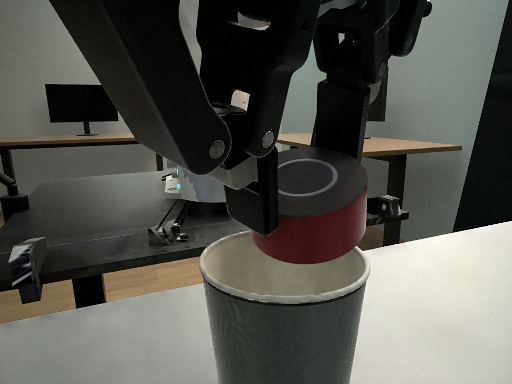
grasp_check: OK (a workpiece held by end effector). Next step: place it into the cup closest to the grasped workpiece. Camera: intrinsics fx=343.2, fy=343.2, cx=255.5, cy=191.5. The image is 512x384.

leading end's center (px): (306, 222)
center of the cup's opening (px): (283, 256)
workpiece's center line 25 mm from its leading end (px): (302, 177)
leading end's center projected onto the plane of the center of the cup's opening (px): (305, 270)
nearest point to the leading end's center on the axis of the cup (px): (283, 212)
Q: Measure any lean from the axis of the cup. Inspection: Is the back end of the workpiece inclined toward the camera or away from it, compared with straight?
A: The back end is inclined 22° toward the camera.
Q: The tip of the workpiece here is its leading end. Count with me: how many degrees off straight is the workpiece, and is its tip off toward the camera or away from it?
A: 22 degrees, away from the camera.
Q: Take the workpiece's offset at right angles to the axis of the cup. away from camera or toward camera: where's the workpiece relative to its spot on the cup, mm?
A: toward camera, 16 mm
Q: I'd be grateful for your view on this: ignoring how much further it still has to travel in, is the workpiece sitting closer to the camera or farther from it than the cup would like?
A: closer
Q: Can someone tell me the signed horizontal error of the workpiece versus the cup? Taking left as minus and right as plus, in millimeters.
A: +11 mm
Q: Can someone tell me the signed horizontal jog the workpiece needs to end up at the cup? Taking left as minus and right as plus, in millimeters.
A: -11 mm
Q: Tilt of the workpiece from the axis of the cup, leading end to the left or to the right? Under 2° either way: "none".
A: right
